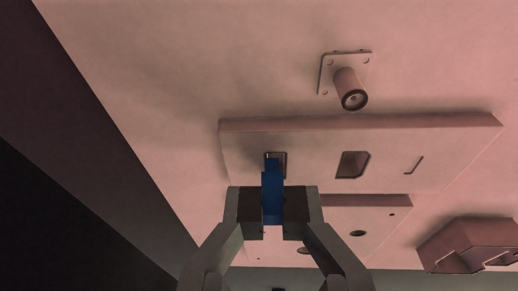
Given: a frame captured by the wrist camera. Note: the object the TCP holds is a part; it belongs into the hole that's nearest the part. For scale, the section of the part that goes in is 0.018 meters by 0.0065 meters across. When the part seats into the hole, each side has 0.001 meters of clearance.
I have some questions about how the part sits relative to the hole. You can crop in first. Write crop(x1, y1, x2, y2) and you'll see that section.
crop(230, 130, 340, 240)
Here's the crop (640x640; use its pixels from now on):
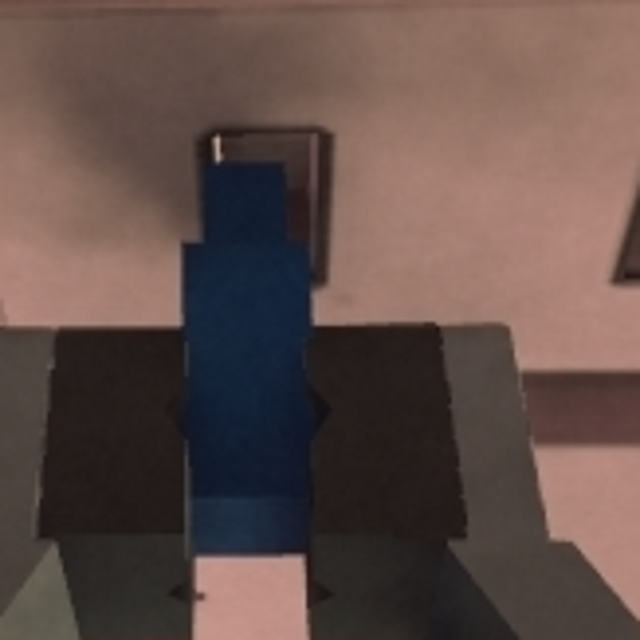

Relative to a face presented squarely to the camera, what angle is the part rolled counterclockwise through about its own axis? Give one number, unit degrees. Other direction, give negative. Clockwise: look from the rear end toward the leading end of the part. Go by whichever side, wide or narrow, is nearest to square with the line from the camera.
1

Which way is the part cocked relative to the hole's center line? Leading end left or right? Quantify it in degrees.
Left, 1°

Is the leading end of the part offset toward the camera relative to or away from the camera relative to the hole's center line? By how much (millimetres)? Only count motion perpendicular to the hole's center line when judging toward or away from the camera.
Toward, 1.8 mm

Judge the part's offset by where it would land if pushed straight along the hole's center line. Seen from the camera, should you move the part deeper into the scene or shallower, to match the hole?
Deeper

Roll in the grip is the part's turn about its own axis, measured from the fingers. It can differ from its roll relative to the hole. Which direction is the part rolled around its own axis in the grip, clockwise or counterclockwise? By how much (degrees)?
Counterclockwise, 1°

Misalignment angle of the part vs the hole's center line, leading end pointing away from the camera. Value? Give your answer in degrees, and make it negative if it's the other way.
0
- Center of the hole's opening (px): (267, 213)
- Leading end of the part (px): (247, 229)
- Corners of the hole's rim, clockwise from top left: (212, 137), (320, 135), (315, 281), (221, 282)
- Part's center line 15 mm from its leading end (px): (250, 390)
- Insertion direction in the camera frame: [0.03, -0.73, 0.68]
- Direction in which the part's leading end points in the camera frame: [0.02, -0.74, 0.67]
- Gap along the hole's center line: 3.0 mm
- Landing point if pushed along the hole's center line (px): (246, 200)
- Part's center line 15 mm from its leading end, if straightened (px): (248, 390)
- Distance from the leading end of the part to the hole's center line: 2.5 mm
